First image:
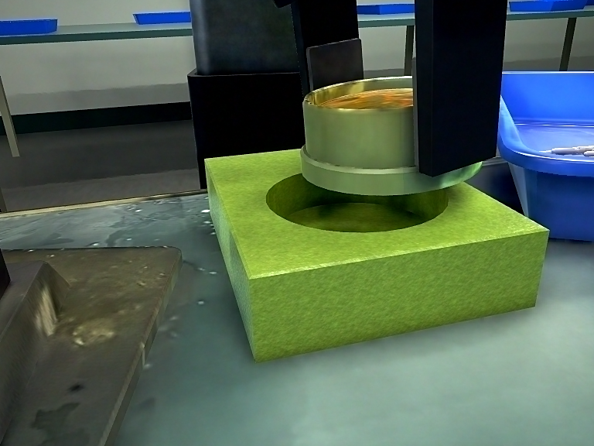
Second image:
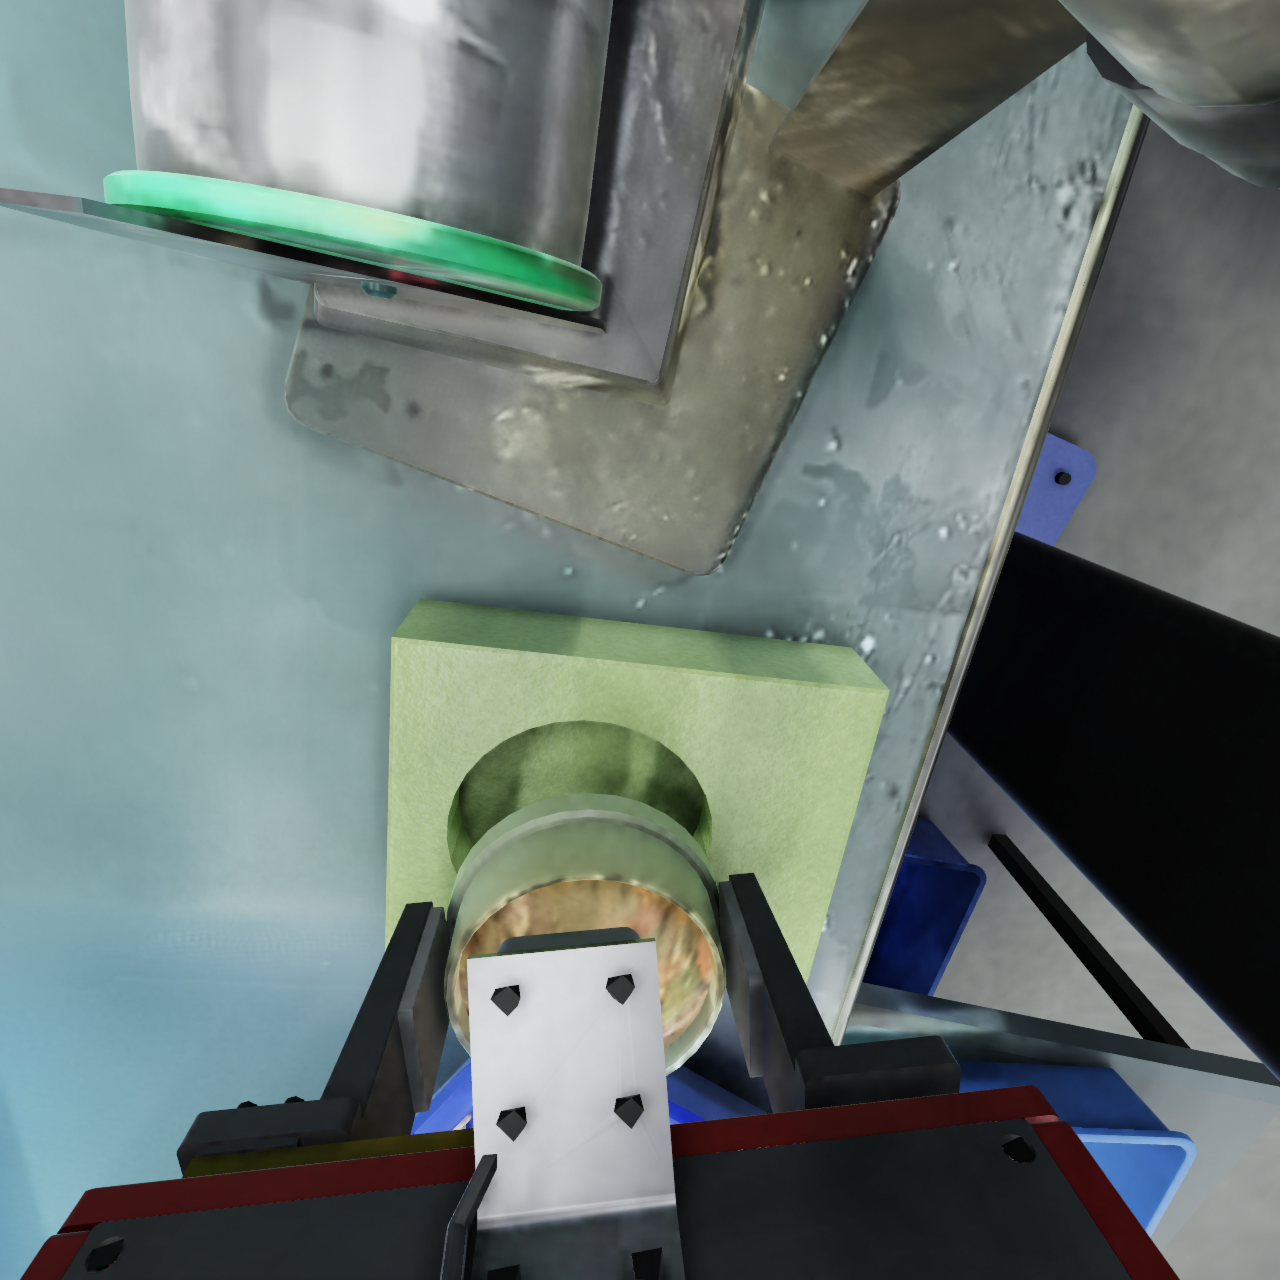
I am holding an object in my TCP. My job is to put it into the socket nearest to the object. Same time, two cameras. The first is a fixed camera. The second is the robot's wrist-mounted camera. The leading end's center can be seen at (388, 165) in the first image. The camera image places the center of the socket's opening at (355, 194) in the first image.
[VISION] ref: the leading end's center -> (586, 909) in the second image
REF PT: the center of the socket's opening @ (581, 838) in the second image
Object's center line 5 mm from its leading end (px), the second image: (586, 921)
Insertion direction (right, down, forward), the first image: [0.03, 0.91, 0.41]
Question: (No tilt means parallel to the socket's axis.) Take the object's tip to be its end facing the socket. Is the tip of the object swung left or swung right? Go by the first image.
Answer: It's swung right.
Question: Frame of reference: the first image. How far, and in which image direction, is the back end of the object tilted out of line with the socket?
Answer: 4° to the left
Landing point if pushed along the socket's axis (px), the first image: (387, 187)
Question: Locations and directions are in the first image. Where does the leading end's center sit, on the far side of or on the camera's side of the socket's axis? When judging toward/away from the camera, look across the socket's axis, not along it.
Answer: Far side
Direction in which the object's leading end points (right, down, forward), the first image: [0.10, 0.91, 0.41]
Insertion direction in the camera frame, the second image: [-0.05, -0.36, 0.93]
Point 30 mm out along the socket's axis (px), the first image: (356, 122)
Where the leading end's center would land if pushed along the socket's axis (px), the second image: (586, 886)
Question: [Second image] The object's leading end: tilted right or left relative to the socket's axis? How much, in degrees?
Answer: 1° left
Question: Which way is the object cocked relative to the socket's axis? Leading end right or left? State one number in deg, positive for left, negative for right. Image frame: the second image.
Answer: 1
